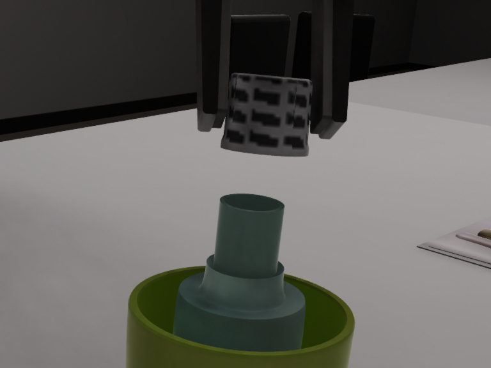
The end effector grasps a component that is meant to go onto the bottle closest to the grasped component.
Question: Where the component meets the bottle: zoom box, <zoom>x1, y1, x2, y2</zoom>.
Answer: <zoom>120, 20, 360, 260</zoom>
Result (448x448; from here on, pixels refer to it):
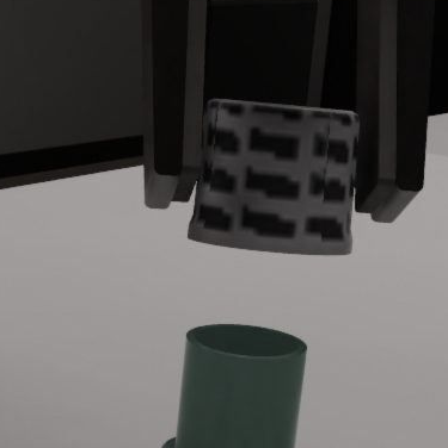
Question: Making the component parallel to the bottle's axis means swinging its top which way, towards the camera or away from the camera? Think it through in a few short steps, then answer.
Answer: If it were straight, the component would be seen about 78° from end-on
It's seen about 85° from end-on
Its top leans 85 - 78 = 7° away from the camera, so its leading end points towards the camera
Final answer: towards
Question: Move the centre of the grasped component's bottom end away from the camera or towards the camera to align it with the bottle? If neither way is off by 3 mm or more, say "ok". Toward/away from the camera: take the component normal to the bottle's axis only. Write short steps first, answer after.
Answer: Leading end at (269, 244), bottle at (246, 340)
Gap along the axis ≈ 15.0 mm
Pushed straight on, it lands at (260, 331)
Its miss has a component of 10.4 px away from the camera
Scale that way ≈ 1.57 px/mm
Offset = 10.4 / 1.57 = 6.6 mm
Final answer: towards
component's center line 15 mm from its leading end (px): (278, 154)
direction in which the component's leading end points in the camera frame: [-0.09, 0.99, 0.13]
